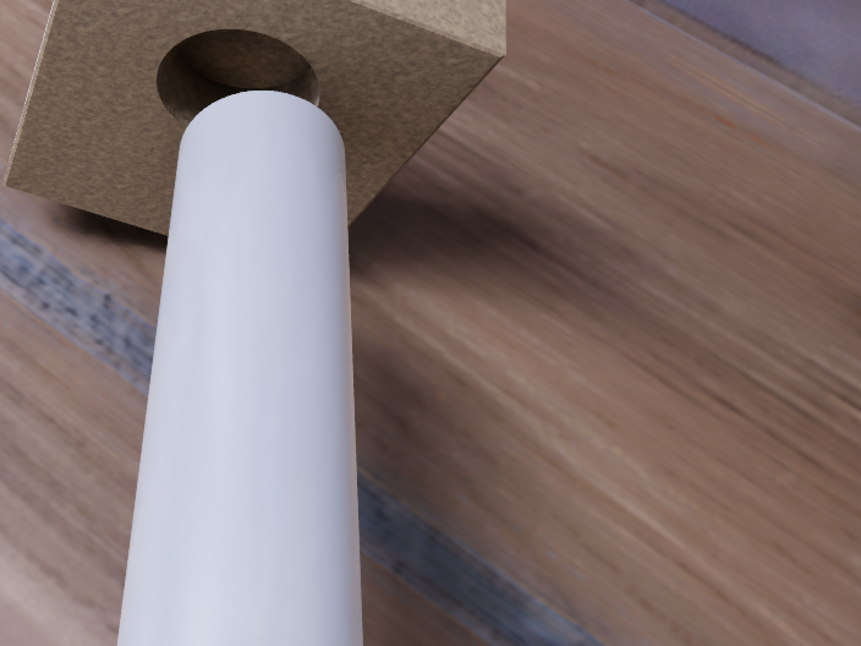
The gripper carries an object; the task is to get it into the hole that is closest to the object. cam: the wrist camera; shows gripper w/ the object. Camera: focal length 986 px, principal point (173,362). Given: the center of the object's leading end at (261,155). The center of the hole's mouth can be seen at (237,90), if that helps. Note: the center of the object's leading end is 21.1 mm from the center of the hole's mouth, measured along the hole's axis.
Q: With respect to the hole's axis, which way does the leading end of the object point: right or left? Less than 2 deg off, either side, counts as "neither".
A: left

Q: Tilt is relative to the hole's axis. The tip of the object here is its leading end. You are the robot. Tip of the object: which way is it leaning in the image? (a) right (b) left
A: b

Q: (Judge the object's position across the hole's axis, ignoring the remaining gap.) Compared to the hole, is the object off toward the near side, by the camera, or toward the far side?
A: Toward the near side, 1.4 mm.

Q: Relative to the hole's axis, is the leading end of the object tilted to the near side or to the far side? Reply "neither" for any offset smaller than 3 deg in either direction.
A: far side

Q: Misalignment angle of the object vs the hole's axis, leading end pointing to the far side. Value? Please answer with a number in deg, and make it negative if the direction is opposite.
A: 12

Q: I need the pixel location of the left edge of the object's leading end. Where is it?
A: (180,147)

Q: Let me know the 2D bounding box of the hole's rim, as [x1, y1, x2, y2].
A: [156, 28, 319, 144]

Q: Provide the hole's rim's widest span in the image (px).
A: 164

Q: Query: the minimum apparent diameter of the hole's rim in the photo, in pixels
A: 114

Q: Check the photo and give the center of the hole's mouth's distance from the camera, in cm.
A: 26.9 cm

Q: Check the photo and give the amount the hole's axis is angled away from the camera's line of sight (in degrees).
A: 48

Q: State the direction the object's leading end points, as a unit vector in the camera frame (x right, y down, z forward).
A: [0.08, -0.78, 0.62]

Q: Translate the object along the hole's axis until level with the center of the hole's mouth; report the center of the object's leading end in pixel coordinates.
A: (270,91)
